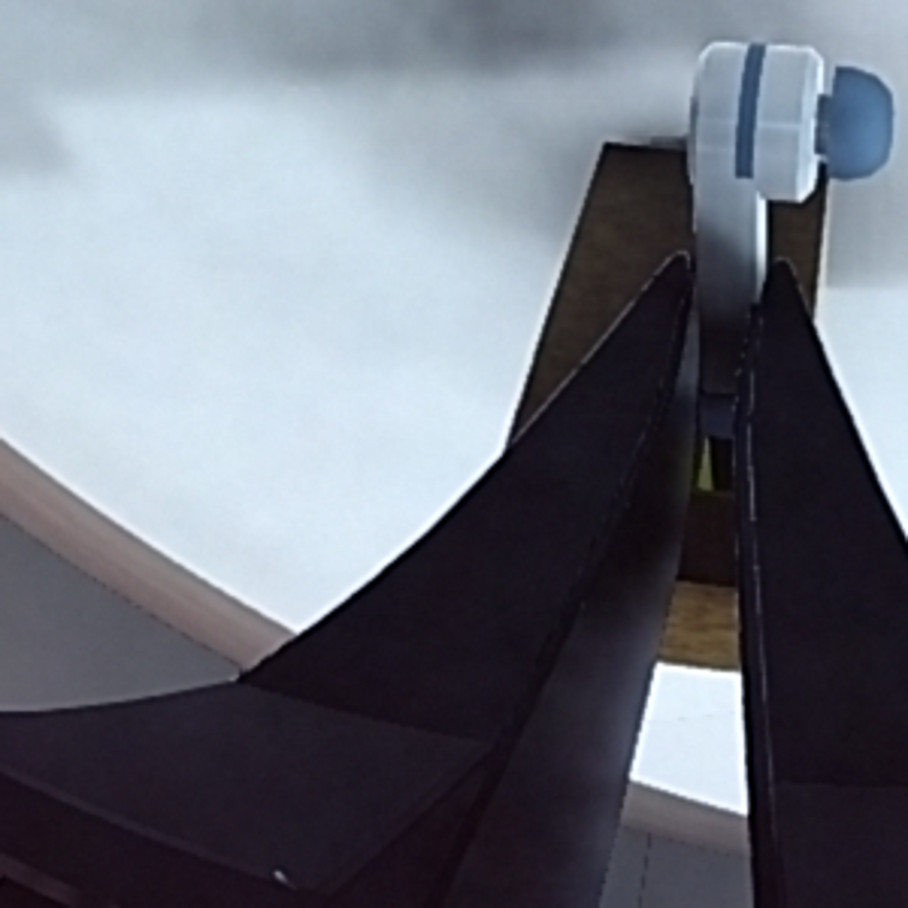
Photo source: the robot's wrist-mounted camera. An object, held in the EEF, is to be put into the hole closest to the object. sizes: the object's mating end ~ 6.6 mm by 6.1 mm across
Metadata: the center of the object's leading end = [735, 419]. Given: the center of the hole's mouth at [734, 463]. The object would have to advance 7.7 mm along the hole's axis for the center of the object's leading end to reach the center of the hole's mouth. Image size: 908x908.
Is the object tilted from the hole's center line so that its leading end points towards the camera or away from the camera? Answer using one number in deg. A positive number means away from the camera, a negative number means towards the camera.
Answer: -14
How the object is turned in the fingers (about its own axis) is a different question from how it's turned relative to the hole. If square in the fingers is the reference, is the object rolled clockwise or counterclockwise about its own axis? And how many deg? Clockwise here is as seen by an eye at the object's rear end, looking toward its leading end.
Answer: clockwise, 2 degrees
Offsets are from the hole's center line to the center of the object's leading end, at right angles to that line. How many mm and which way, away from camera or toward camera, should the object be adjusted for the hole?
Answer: 1 mm toward the camera.
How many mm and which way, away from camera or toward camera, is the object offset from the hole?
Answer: 1 mm away from the camera.
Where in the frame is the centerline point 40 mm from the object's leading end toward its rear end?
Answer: [736, 79]
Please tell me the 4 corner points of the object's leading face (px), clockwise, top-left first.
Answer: [710, 396], [768, 402], [761, 442], [700, 436]
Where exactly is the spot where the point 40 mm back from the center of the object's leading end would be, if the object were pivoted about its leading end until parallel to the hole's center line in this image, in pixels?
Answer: [723, 148]
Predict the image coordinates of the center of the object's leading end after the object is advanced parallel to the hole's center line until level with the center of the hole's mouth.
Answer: [736, 455]
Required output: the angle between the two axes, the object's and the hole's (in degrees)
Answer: 15 degrees
